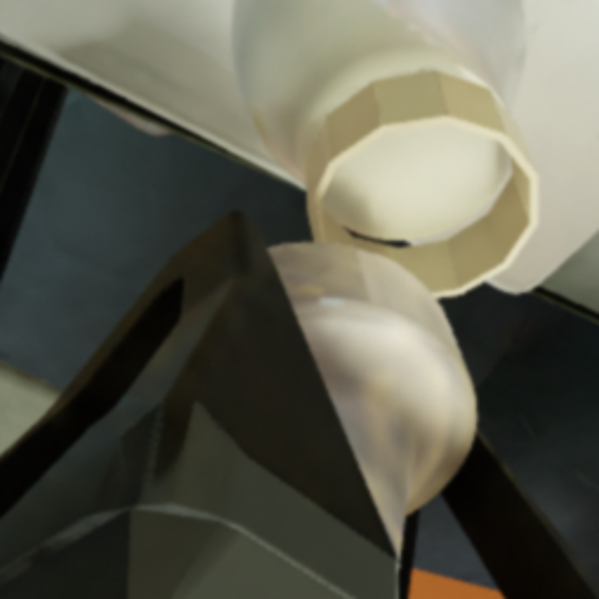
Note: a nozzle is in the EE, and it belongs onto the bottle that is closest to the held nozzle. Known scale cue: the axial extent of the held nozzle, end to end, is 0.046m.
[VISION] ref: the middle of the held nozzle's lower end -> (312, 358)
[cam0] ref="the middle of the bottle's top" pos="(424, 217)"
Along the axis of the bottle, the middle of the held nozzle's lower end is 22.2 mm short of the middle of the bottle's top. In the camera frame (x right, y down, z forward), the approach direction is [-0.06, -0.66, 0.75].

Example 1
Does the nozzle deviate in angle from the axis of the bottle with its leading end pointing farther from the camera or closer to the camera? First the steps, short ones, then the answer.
If it were straight, the nozzle would be seen about 47° from end-on
It's seen about 38° from end-on
Its tail end leans 47 - 38 = 9° closer to the camera, so its leading end points farther from the camera
So: farther
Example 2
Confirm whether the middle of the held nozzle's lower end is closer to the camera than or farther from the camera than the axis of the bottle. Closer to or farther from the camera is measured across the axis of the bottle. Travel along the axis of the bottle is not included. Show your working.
Leading end at (312, 358), bottle at (424, 217)
Gap along the axis ≈ 22.2 mm
Pushed straight on, it lands at (308, 263)
Its miss has a component of 31.4 px farther from the camera
Scale that way ≈ 4.51 px/mm
Offset = 31.4 / 4.51 = 7.0 mm
So: farther
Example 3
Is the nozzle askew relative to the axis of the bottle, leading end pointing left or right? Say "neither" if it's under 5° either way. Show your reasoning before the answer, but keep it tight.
Leading end at (312, 358)
10 mm back along its center line: (317, 401)
If it were straight, that would be at (314, 409)
The difference has a component of 3.6 px right
At about 6.9 px/mm, that's 3.6 / 6.9 = 0.5 mm
Its tail end leans asin(0.5 / 10) = 3° that way, so its leading end points left
So: neither
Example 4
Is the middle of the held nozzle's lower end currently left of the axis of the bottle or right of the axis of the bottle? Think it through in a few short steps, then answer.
Leading end at (312, 358), bottle at (424, 217)
Gap along the axis ≈ 22.2 mm
Pushed straight on, it lands at (308, 263)
Its miss has a component of 121.2 px left
Scale that way ≈ 5.88 px/mm
Offset = 121.2 / 5.88 = 20.6 mm
So: left
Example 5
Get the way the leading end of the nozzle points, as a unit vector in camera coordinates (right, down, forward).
[-0.09, -0.52, 0.85]
